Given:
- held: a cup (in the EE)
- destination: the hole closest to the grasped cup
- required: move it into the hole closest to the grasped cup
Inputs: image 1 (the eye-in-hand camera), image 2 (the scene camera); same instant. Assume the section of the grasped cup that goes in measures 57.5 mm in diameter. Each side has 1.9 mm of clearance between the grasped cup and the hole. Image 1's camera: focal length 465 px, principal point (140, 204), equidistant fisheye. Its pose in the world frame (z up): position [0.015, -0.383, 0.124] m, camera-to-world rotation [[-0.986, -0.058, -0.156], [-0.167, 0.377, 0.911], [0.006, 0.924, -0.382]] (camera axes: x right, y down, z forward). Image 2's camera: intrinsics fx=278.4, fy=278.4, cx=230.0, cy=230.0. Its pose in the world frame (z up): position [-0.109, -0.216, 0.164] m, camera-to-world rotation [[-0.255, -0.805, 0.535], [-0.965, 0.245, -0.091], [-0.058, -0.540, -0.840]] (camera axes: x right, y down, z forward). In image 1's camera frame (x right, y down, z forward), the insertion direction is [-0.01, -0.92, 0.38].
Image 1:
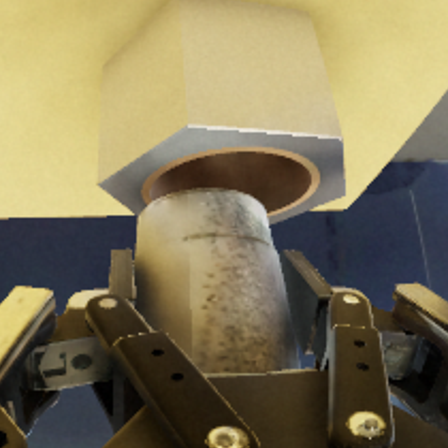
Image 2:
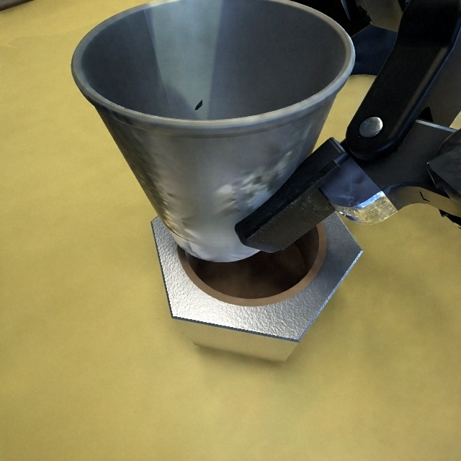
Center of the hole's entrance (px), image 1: (231, 191)
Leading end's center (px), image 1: (201, 215)
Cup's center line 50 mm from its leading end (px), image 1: (208, 348)
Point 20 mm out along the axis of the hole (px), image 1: (235, 243)
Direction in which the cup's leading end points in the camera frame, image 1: [-0.01, -0.91, 0.42]
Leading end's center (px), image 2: (224, 216)
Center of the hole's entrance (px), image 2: (250, 234)
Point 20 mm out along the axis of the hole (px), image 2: (250, 208)
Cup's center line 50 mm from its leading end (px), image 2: (218, 118)
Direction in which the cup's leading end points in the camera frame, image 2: [0.01, 0.56, 0.83]
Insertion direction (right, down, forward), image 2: [0.06, 0.54, 0.84]
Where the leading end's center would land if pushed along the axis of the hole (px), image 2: (225, 224)
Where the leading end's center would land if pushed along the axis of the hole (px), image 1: (200, 200)
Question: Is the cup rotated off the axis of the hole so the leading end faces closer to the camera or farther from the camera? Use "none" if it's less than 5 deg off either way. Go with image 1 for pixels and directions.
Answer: none
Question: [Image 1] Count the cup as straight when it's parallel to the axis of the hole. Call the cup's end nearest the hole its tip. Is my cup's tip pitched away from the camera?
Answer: Yes.
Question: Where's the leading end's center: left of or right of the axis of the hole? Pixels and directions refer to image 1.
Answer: Left
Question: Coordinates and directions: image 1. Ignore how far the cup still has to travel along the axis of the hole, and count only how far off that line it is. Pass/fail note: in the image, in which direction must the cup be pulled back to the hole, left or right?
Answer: Right
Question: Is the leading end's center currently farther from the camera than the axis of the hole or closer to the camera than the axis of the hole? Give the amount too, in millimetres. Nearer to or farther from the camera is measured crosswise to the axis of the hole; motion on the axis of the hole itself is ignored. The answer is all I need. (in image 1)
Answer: Farther, 6.2 mm
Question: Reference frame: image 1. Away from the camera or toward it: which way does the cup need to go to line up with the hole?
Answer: toward
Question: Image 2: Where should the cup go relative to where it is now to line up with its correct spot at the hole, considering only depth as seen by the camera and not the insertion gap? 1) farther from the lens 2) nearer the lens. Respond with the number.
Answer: 2
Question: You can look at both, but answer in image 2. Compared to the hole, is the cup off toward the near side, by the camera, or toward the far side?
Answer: Toward the far side, 6.6 mm.
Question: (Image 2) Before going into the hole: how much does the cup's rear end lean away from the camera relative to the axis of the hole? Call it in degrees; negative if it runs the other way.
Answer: 1
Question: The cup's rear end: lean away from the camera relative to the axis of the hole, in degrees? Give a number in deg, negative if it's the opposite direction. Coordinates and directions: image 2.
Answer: 1
